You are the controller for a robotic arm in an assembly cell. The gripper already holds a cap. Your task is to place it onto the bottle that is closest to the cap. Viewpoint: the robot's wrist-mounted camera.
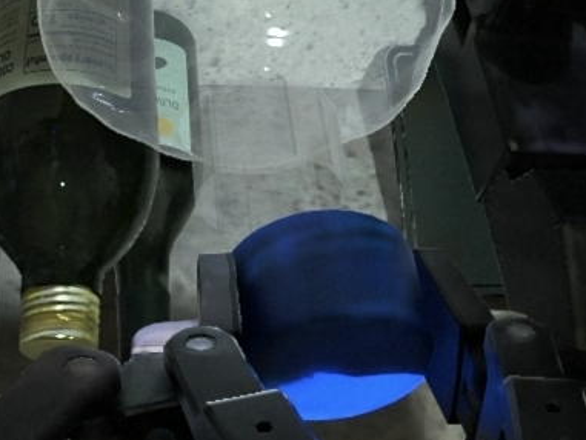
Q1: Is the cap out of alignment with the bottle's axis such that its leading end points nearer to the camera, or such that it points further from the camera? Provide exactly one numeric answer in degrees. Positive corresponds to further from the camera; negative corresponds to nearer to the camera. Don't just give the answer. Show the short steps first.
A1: If it were straight, the cap would be seen about 65° from end-on
It's seen about 53° from end-on
Its tail end leans 65 - 53 = 12° nearer to the camera, so its leading end points further from the camera
=> 12

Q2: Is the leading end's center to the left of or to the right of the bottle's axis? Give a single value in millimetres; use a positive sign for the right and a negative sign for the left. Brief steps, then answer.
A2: Leading end at (317, 270), bottle at (271, 198)
Gap along the axis ≈ 19.9 mm
Pushed straight on, it lands at (306, 193)
Its miss has a component of 35.2 px to the right
Scale that way ≈ 4.33 px/mm
Offset = 35.2 / 4.33 = 8.1 mm
=> 8.1
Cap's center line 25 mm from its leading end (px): (331, 369)
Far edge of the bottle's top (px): (278, 235)
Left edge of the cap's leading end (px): (222, 283)
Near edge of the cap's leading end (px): (311, 207)
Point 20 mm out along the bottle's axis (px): (281, 276)
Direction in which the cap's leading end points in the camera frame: [-0.02, -0.76, 0.65]
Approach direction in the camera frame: [-0.05, -0.87, 0.49]
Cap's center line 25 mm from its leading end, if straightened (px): (331, 379)
